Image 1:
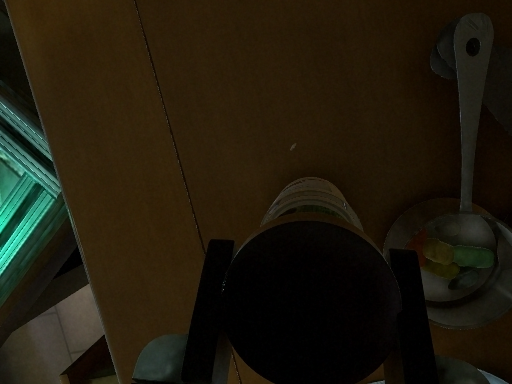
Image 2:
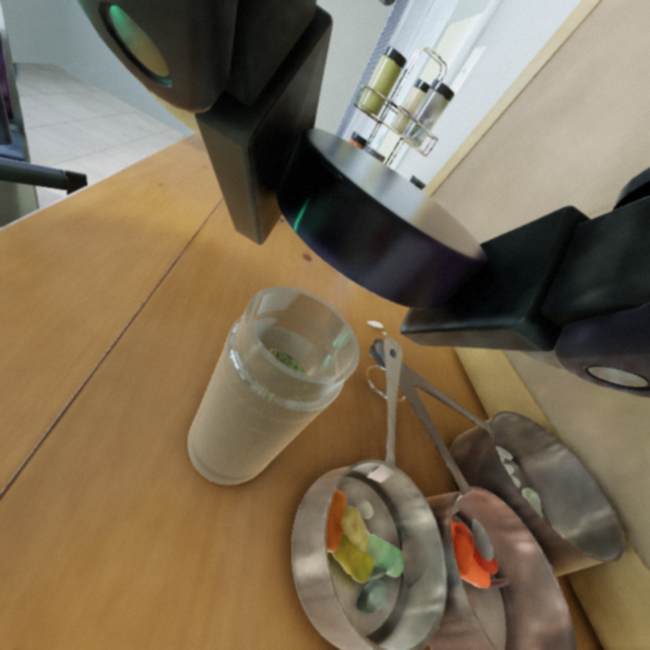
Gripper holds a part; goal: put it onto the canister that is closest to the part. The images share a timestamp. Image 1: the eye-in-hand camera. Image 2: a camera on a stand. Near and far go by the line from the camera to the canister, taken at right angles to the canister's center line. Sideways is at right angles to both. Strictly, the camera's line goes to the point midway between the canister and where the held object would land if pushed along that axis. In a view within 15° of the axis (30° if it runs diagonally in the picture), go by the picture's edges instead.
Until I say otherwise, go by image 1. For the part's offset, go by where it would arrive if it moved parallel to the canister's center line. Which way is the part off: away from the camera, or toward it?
away

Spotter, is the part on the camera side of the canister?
No

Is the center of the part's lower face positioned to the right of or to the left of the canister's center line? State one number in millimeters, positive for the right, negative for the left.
0

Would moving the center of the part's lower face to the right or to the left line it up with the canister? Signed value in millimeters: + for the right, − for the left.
0

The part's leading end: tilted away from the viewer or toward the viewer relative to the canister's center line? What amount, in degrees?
1° toward

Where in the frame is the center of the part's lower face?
[308, 291]

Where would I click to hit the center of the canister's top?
[310, 251]

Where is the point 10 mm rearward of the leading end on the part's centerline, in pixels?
[308, 306]

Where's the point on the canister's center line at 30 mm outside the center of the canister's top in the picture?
[309, 280]

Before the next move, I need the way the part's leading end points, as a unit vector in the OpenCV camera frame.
[0.14, -0.13, 0.98]

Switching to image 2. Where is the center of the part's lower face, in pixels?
[367, 239]

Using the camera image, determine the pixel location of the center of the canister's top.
[307, 329]

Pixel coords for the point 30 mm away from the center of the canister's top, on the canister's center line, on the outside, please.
[360, 250]

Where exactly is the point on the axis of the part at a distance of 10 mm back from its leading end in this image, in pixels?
[394, 199]

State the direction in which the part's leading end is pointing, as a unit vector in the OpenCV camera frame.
[-0.47, 0.64, 0.61]

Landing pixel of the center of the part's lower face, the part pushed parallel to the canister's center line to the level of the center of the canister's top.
[304, 332]

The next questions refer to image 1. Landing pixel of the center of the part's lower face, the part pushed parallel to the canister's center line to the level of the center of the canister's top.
[309, 256]
